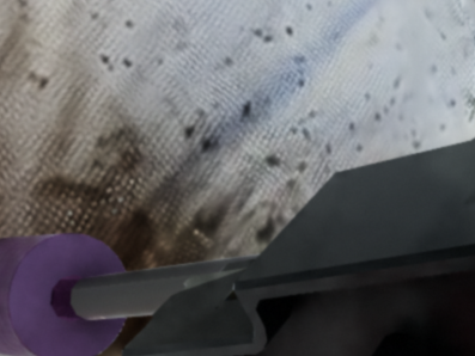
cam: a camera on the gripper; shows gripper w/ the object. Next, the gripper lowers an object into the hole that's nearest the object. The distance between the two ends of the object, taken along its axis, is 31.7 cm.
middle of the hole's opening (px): (72, 298)
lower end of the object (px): (86, 298)
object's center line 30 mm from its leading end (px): (152, 292)
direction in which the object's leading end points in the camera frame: [-0.74, 0.13, 0.65]
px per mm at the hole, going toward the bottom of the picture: 3.7
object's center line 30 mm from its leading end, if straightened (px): (141, 300)
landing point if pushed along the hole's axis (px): (82, 298)
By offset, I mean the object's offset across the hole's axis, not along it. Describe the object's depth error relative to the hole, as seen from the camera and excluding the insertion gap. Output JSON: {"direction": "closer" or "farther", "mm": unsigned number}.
{"direction": "farther", "mm": 2.9}
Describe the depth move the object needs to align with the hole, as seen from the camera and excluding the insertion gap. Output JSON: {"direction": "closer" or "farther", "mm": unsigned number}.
{"direction": "closer", "mm": 2.9}
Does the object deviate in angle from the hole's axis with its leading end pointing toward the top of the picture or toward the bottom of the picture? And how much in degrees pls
down, 4 deg
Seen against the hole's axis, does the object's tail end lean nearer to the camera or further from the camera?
further
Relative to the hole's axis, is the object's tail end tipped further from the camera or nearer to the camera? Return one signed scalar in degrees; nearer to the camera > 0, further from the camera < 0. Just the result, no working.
-6
